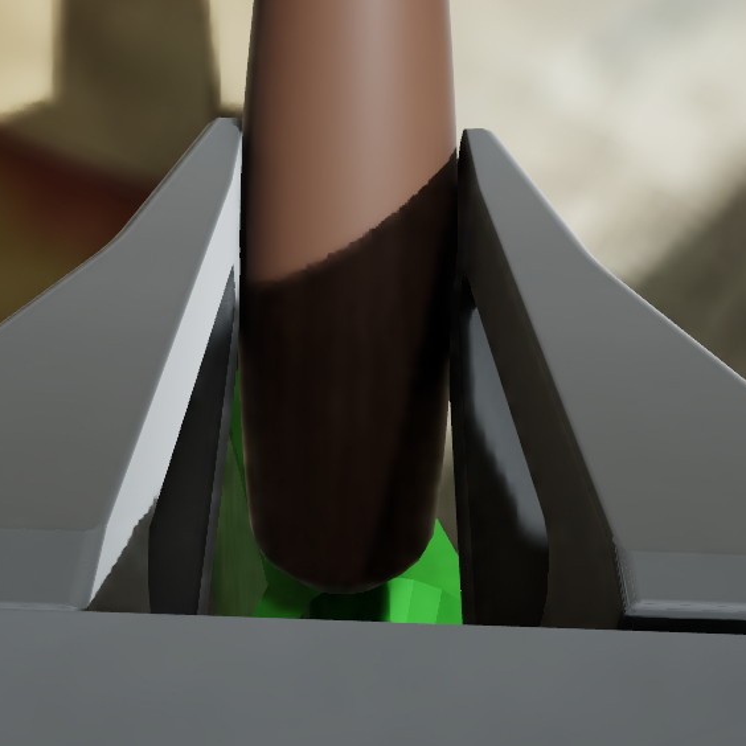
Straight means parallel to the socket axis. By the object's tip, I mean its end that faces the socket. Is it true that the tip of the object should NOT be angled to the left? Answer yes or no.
no

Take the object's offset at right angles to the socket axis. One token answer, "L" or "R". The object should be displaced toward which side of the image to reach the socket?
R

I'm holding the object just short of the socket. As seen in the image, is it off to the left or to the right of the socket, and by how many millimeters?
To the left, 7.4 mm

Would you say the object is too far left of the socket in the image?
Yes

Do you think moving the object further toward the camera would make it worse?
No

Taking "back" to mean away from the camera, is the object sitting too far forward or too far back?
too far back

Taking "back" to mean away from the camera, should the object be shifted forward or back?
forward
